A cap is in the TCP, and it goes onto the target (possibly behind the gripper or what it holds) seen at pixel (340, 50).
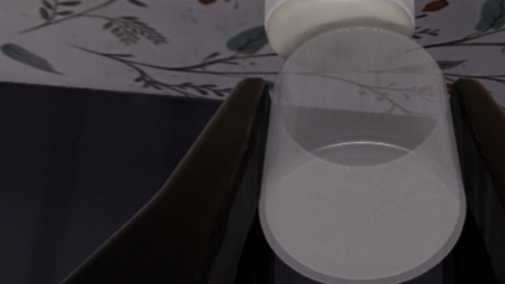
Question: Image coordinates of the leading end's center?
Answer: (360, 102)

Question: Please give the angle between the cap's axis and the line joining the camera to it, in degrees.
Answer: 34 degrees

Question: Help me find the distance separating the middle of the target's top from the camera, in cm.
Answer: 11.3 cm

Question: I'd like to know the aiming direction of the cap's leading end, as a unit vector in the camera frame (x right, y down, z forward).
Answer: [-0.01, -0.56, 0.83]

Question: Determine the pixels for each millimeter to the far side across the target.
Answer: 3.3

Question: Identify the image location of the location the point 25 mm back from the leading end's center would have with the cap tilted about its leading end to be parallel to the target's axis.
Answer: (362, 270)

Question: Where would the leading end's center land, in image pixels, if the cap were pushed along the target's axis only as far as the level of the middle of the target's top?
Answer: (359, 51)

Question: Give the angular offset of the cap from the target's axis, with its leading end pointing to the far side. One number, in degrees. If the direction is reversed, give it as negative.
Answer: 29

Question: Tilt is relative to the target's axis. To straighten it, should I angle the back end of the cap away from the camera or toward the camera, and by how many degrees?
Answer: Away from the camera, 29 degrees
